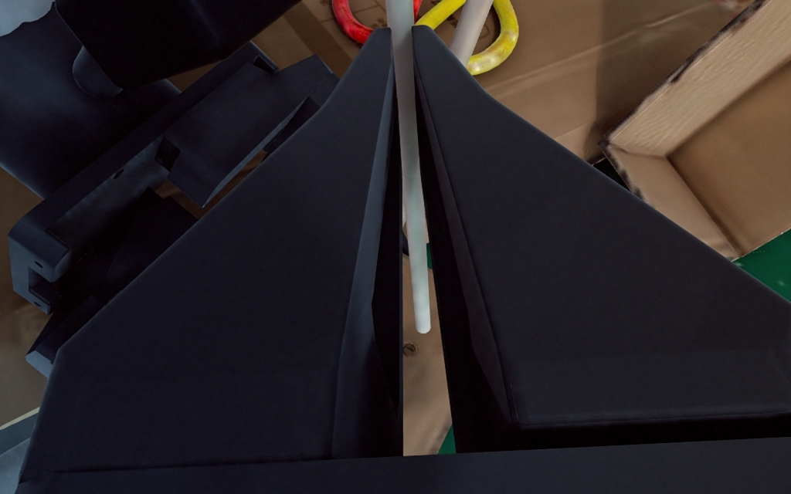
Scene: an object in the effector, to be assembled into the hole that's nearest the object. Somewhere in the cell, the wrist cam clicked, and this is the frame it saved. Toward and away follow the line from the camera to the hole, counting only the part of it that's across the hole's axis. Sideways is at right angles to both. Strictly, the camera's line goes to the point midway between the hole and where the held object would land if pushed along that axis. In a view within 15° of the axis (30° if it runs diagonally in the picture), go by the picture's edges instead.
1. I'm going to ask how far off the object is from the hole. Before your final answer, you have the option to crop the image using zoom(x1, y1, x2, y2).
zoom(370, 250, 500, 380)
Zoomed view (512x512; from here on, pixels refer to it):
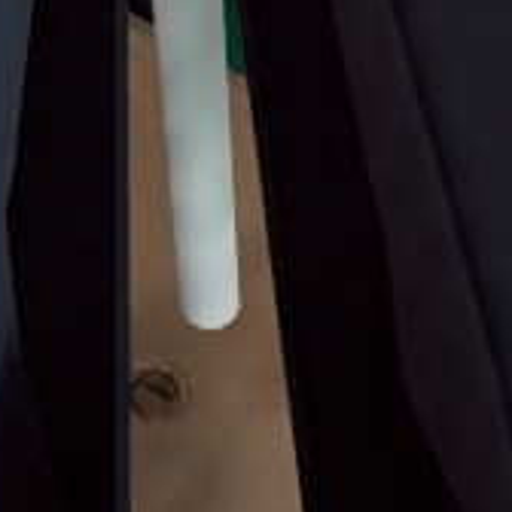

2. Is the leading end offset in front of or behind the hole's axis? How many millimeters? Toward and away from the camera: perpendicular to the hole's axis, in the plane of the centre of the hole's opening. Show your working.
Leading end at [210, 307], hole at [156, 390]
Gap along the axis ≈ 22.9 mm
Pushed straight in, it lands at [151, 415]
Its miss has a component of 23.4 px toward the viewer
Scale that way ≈ 10.11 px/mm
Offset = 23.4 / 10.11 = 2.3 mm
Answer: 2.3 mm in front

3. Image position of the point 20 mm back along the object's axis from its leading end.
[200, 174]

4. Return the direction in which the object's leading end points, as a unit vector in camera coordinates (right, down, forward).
[0.08, 0.61, 0.79]

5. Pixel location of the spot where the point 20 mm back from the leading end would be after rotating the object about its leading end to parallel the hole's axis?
[272, 192]

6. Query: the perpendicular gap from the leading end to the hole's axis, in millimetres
2.4
